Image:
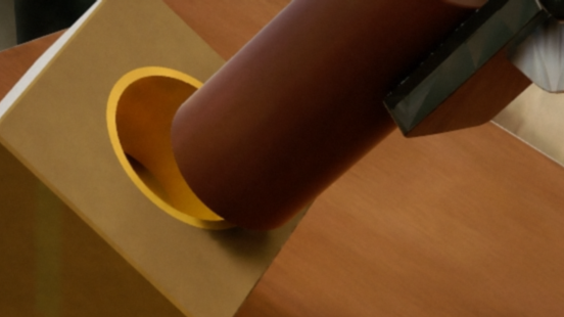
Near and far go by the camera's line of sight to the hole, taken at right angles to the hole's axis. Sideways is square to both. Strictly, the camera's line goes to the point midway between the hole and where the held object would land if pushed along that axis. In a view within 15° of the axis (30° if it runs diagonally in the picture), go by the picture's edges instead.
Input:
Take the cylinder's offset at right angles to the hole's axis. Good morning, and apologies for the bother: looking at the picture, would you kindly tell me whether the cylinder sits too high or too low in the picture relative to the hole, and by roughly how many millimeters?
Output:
Too low, by 8 mm
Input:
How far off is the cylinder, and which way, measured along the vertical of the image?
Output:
8 mm toward the bottom
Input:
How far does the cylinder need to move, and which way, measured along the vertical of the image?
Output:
8 mm toward the top
